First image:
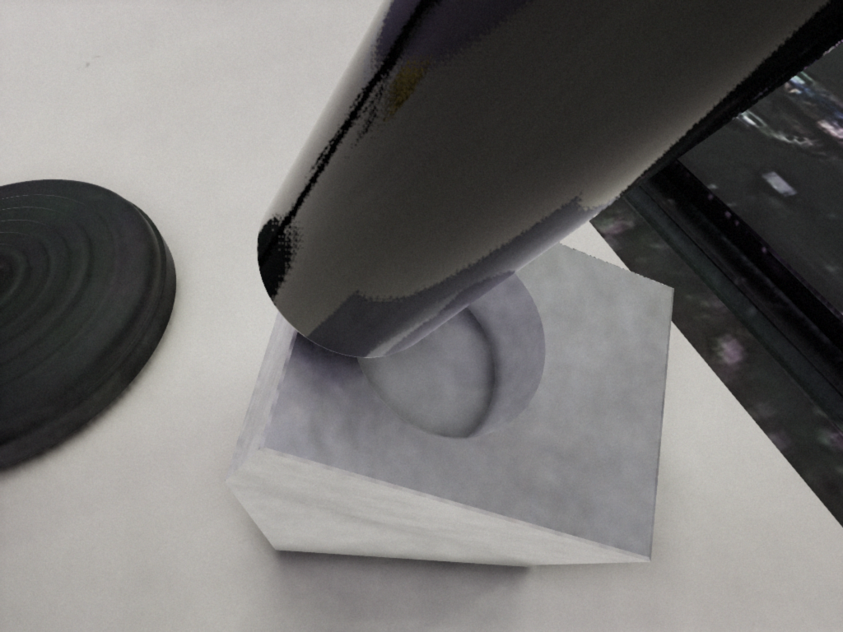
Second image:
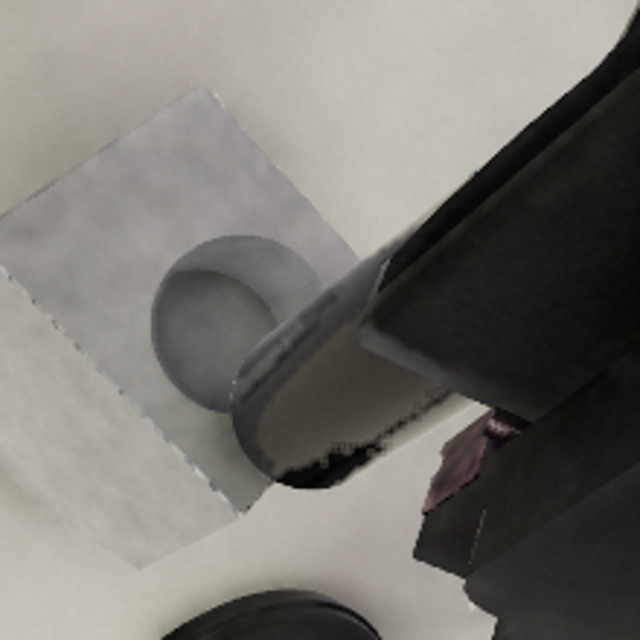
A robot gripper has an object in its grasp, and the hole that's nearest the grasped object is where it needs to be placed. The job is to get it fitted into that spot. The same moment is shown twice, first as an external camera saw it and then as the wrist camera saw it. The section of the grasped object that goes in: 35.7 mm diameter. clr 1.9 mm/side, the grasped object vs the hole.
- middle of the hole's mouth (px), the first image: [453, 333]
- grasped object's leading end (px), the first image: [353, 264]
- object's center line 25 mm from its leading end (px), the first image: [410, 201]
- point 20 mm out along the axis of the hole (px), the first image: [499, 299]
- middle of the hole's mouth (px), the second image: [246, 322]
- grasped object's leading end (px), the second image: [313, 405]
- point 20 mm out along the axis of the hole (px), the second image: [292, 291]
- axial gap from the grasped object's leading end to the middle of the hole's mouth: 4.6 mm
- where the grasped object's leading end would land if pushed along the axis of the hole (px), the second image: [302, 411]
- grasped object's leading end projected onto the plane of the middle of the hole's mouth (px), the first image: [347, 273]
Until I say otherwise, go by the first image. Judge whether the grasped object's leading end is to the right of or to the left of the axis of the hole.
left
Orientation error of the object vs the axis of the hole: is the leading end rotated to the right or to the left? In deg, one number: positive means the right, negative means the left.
-4
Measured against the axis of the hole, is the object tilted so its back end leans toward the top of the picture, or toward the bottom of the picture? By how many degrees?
1° up
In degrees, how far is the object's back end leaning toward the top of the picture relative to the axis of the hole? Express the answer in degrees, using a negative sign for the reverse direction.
1
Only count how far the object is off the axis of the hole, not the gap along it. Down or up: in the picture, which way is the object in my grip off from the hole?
up
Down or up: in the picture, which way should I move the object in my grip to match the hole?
down
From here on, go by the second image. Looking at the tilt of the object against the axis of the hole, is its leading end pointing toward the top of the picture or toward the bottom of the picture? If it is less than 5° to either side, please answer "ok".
ok
